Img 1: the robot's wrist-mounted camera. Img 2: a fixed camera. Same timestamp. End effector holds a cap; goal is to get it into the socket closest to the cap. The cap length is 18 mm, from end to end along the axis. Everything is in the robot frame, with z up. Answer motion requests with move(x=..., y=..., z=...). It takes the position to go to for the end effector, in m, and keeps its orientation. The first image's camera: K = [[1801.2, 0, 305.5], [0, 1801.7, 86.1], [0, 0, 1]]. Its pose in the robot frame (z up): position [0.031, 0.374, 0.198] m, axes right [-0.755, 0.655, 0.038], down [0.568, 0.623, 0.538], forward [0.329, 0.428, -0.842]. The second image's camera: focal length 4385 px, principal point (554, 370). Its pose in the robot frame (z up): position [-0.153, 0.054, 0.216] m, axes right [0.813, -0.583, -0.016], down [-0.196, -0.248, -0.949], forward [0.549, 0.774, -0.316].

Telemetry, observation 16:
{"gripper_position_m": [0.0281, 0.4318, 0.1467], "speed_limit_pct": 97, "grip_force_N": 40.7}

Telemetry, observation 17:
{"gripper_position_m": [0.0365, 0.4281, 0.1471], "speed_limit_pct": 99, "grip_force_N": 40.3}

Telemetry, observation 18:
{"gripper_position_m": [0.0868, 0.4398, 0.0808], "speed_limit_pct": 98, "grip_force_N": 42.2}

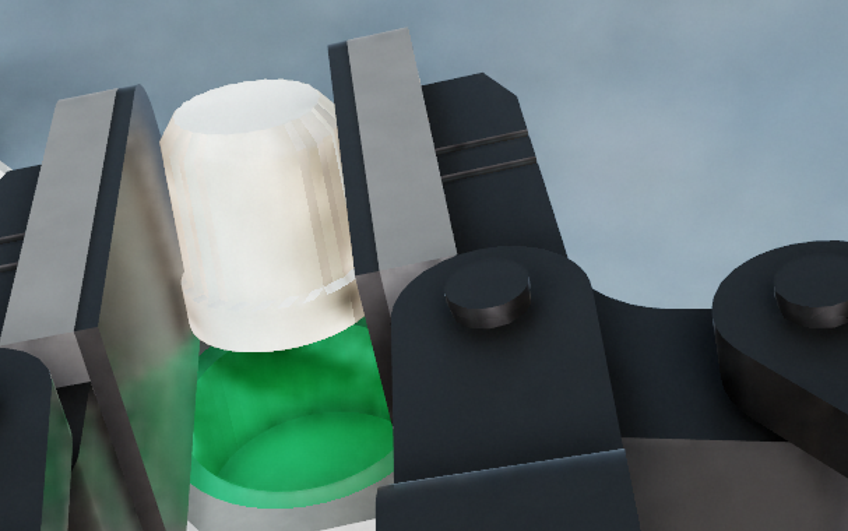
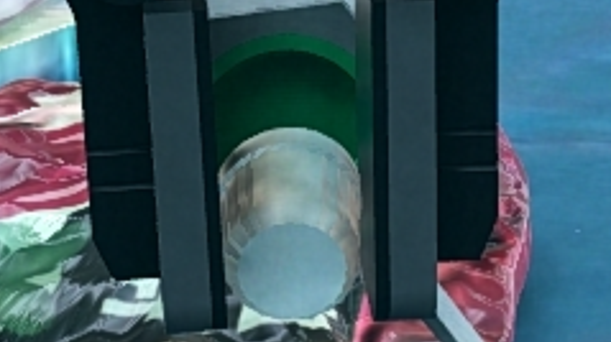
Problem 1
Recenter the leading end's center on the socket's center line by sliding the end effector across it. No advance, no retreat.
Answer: move(x=0.0866, y=0.4399, z=0.0850)

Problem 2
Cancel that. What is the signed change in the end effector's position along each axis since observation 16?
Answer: [0.0587, 0.0080, -0.0659]
